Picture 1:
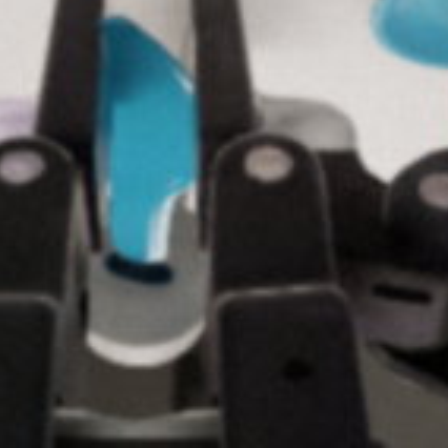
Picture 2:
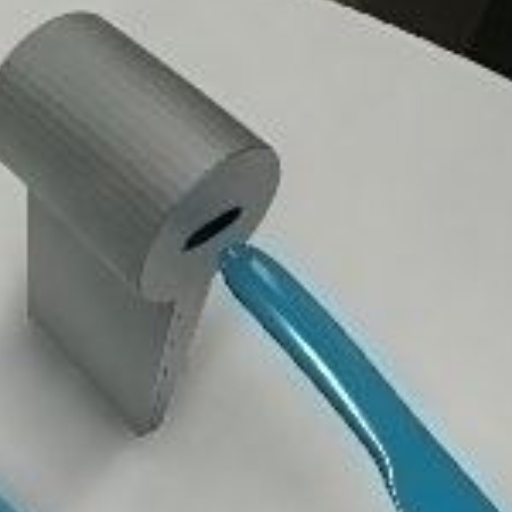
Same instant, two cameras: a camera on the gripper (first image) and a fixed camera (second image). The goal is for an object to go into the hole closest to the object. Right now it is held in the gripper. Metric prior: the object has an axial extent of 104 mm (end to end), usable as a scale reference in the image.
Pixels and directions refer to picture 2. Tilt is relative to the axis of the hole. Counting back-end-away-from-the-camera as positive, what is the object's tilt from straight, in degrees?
4.7 degrees

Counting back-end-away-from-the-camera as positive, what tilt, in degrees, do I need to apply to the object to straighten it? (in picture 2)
-4.7 degrees

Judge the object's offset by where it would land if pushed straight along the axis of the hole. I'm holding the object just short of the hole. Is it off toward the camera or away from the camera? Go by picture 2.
It's off away from the camera.

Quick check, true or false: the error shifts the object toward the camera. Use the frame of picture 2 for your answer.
False

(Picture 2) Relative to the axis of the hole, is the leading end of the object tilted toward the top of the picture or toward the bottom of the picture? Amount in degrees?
Up, 3.2°

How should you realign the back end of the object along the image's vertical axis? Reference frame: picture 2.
Tilt it up

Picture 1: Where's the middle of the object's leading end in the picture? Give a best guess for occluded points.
[139, 257]

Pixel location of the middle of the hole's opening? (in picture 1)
[138, 268]

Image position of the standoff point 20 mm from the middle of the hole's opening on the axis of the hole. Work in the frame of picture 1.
[137, 251]

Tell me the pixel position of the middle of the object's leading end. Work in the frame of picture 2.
[226, 247]

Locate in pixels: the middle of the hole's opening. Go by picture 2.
[213, 228]

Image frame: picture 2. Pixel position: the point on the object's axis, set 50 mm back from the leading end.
[416, 461]

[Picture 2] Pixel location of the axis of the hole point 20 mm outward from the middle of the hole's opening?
[292, 302]

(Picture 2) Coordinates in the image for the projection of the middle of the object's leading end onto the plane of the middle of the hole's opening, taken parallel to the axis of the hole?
[212, 234]

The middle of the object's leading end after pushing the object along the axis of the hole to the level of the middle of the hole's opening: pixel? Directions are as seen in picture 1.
[140, 260]
